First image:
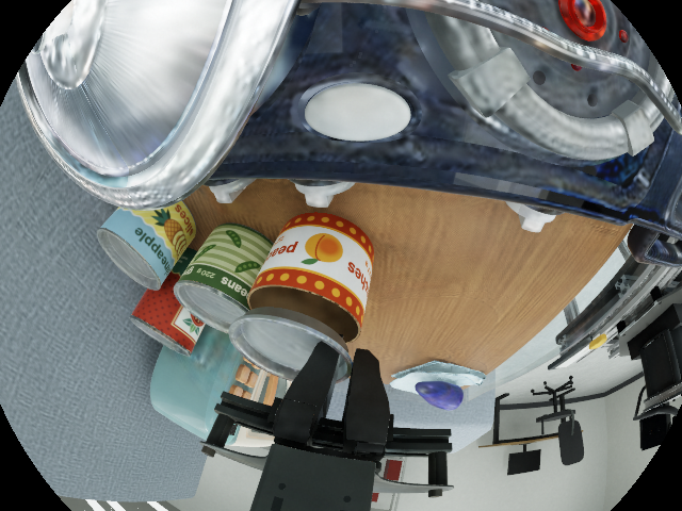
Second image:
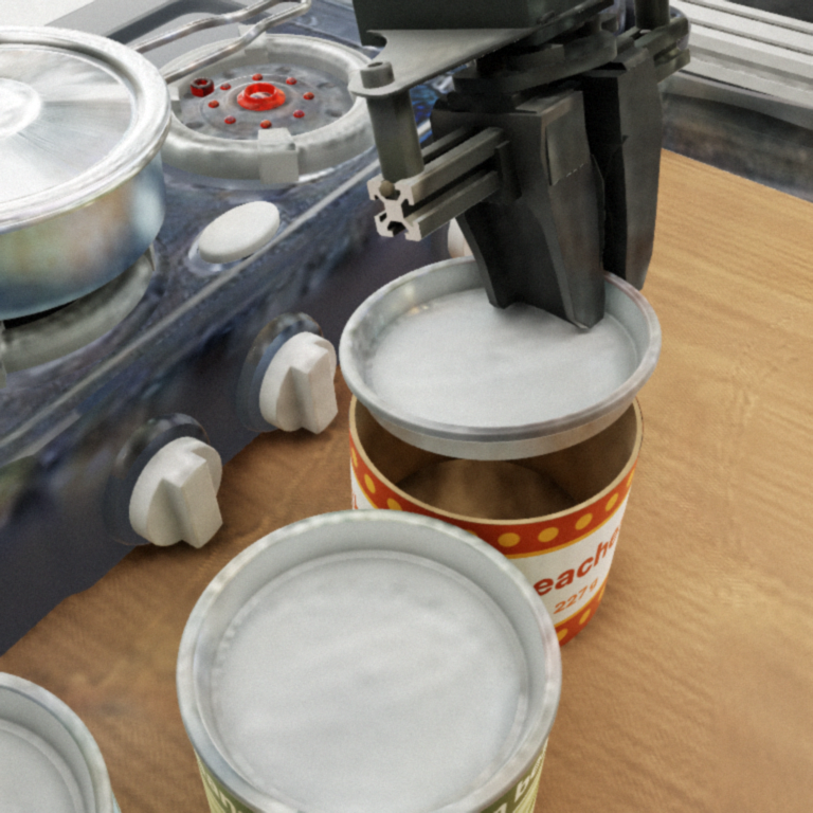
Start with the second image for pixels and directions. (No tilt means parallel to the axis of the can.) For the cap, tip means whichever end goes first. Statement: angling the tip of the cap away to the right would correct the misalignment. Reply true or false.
false

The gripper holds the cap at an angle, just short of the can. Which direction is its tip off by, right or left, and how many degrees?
Right, 7 degrees

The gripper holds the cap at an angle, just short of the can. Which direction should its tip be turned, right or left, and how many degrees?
Left, 7 degrees

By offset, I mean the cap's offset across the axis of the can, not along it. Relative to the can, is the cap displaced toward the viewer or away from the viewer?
Toward the viewer

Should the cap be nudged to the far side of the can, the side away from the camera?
Yes

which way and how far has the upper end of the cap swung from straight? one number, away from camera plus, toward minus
+6°
